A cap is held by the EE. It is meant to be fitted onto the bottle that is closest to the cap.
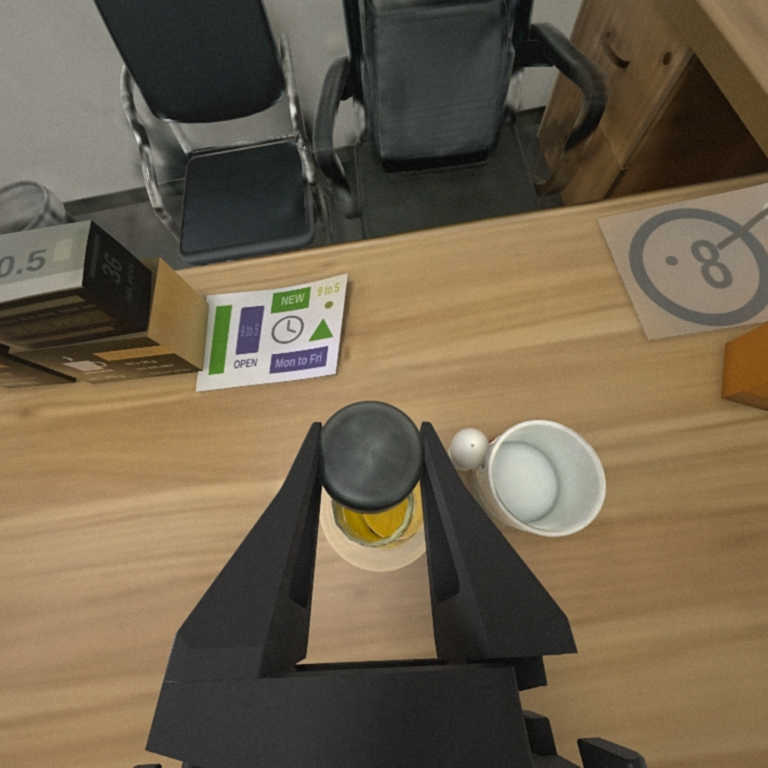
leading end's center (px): [369, 460]
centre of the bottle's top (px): [370, 502]
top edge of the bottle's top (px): [371, 461]
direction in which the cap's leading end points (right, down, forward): [-0.05, 0.41, 0.91]
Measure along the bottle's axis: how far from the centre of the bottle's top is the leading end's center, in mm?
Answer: Unclear when looking along the axis: roughly 6 to 23 mm. A side view would help.
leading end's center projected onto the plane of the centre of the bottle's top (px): [374, 464]
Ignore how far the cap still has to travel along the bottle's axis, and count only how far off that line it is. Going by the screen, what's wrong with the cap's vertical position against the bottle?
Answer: It's high
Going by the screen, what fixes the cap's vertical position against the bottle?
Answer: Bring it lower
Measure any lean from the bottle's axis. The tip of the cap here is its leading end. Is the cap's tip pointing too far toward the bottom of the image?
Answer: Yes
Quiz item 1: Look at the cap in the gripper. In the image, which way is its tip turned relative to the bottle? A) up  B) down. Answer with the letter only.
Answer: B
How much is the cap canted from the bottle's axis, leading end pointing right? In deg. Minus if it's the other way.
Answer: -7
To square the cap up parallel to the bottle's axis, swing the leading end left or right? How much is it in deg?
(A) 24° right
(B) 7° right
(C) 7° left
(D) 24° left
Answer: B
